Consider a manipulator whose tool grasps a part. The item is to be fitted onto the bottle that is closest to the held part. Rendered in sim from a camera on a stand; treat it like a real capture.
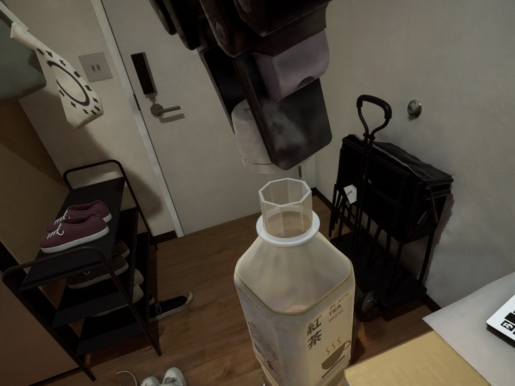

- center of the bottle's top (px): [284, 191]
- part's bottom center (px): [279, 152]
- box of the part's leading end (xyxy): [242, 134, 317, 173]
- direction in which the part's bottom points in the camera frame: [0.23, 0.78, 0.57]
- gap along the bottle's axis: 25.1 mm
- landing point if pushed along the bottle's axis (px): [284, 202]
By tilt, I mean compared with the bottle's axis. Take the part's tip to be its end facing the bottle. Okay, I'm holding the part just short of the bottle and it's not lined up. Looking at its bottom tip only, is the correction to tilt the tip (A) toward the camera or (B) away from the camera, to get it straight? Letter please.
A
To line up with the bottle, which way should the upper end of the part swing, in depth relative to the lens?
Away from the lens
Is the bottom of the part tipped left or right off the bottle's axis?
right
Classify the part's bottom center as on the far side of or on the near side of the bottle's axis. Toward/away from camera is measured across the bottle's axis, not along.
near side
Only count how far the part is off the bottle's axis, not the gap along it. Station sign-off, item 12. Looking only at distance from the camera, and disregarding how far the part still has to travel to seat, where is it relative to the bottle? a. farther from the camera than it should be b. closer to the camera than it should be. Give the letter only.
b
